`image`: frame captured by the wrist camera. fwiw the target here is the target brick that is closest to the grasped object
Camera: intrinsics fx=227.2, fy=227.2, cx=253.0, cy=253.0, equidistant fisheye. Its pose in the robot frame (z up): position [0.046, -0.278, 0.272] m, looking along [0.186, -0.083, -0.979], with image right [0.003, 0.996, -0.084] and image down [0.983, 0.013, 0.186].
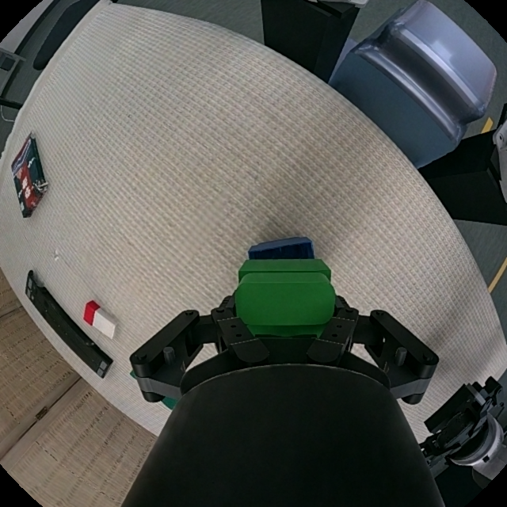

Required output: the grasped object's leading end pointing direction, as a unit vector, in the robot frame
[0.00, 0.02, -1.00]
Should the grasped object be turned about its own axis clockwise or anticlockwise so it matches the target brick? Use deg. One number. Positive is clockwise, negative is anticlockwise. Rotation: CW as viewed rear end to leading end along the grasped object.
-9
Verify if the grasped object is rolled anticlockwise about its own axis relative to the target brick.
No
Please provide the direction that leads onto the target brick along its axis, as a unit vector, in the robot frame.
[0.00, 0.00, -1.00]
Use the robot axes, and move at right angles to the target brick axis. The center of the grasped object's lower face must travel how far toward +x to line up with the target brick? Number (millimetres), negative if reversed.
-6.5
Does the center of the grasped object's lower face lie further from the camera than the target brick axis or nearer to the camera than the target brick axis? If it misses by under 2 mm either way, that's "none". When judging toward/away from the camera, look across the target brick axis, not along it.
Further
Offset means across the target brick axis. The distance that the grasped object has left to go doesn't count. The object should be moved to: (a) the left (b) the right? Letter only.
b
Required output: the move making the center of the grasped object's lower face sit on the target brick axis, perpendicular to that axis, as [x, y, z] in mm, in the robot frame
[-6.5, 2.4, 0.0]
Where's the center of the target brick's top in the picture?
(284, 277)
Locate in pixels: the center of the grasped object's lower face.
(283, 295)
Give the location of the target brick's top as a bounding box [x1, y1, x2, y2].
[247, 240, 319, 310]
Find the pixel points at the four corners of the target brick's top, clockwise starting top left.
(247, 251), (312, 240), (319, 301), (258, 310)
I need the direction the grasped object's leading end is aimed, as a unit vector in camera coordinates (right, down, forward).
[0.11, -0.19, 0.98]
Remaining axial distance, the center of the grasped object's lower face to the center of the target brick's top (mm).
Unclear at this size: roughly 15 to 39 mm. A closer look would help.
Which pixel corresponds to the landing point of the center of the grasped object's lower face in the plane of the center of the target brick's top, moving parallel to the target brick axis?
(282, 283)
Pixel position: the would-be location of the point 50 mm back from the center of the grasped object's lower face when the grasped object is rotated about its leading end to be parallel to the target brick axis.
(286, 322)
